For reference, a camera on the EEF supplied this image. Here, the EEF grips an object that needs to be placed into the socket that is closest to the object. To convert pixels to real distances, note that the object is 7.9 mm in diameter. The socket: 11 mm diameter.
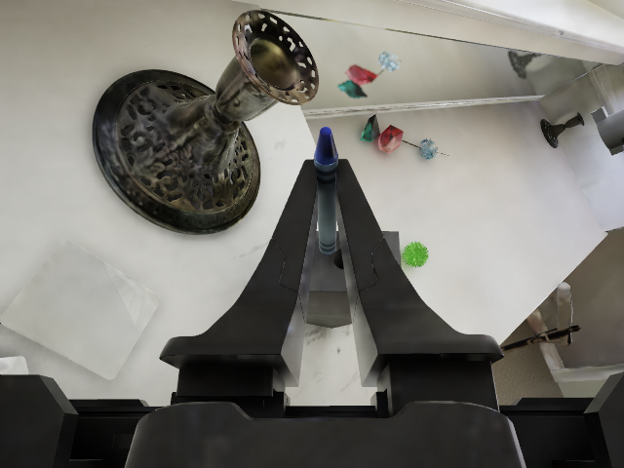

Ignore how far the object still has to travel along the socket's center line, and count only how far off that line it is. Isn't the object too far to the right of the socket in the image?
No
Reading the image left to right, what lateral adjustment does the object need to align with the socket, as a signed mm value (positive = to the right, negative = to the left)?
+7.9 mm
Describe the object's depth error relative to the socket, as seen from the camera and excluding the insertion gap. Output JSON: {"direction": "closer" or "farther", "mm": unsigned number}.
{"direction": "farther", "mm": 2.3}
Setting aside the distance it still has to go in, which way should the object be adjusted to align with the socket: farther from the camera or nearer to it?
Nearer
